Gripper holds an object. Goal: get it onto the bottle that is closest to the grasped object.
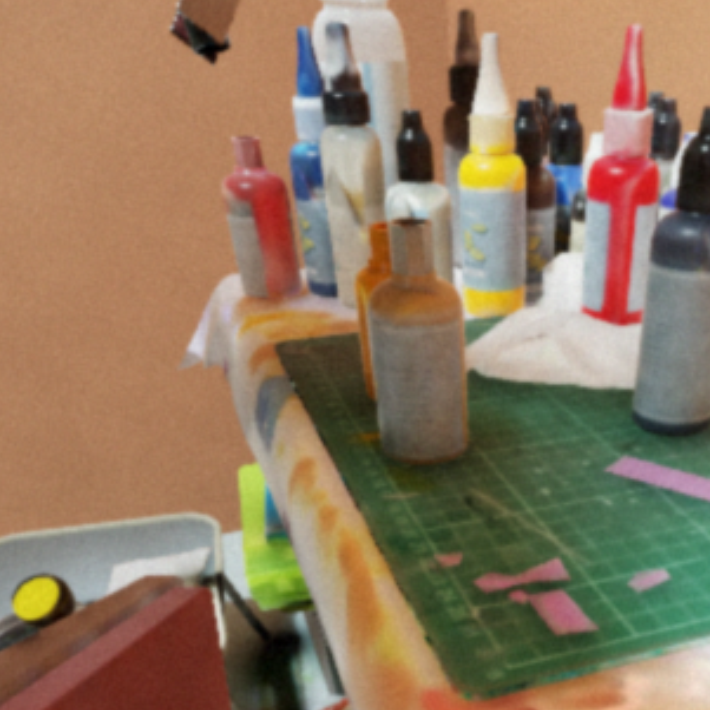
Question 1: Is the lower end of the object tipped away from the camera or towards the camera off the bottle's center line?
towards
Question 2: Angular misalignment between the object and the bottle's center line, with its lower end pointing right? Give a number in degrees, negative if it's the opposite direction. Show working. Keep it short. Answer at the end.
Lower end at (212,49)
10 mm back along its center line: (204,23)
If it were straight, that would be at (207,22)
The difference has a component of 2.8 px left
At about 2.09 px/mm, that's 2.8 / 2.09 = 1.3 mm
Its rear end leans asin(1.3 / 10) = 7° that way, so its lower end points right
So: +7
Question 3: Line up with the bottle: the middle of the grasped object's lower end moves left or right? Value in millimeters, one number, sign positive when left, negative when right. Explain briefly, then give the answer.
Lower end at (212,49), bottle at (245,138)
Gap along the axis ≈ 36.1 mm
Pushed straight on, it lands at (229,137)
Its miss has a component of 15.5 px left
Scale that way ≈ 1.93 px/mm
Offset = 15.5 / 1.93 = 8.0 mm
So: -8.0
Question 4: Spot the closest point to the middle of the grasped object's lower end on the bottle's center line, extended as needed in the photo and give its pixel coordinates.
(229,49)
